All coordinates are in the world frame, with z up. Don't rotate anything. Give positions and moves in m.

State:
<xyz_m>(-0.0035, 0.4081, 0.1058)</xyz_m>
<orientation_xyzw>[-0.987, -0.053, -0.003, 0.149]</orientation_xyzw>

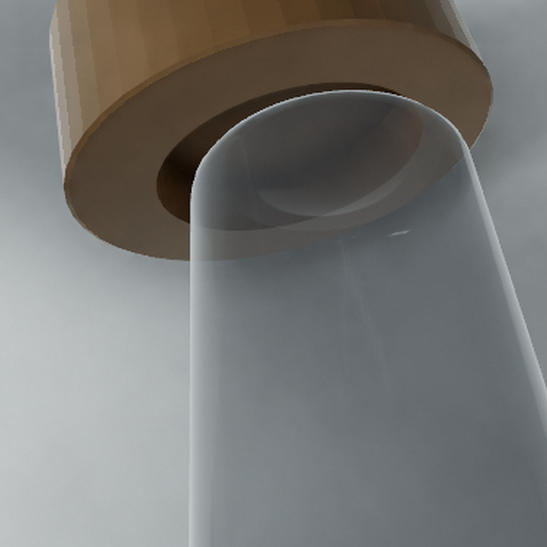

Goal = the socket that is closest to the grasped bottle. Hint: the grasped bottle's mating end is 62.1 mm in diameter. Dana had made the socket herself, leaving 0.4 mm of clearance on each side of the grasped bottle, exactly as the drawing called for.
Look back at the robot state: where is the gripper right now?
(-0.0035, 0.4081, 0.1058)
